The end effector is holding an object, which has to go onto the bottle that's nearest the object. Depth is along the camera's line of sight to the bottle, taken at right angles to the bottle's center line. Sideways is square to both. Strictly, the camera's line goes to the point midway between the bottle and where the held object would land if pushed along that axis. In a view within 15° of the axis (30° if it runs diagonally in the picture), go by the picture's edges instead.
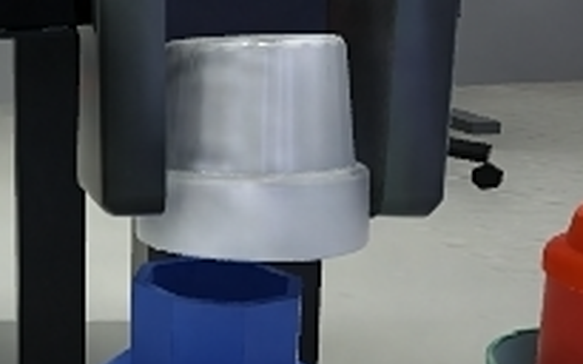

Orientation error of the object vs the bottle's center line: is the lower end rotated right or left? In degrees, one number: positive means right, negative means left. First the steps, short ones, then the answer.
Lower end at (247, 239)
20 mm back along its center line: (251, 69)
If it were straight, that would be at (254, 70)
The difference has a component of 3.0 px left
At about 9.66 px/mm, that's 3.0 / 9.66 = 0.3 mm
Its back end leans asin(0.3 / 20) = 1° that way, so its lower end points right
Final answer: 1
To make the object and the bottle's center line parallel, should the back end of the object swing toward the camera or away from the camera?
Toward
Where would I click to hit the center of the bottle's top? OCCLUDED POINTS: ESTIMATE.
(215, 278)
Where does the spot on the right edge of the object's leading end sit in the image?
(368, 244)
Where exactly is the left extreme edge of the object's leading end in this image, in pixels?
(136, 235)
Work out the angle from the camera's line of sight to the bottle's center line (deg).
73°
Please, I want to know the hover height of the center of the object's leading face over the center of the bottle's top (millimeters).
5.6 mm
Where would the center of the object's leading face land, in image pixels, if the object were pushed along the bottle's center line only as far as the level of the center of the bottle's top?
(245, 285)
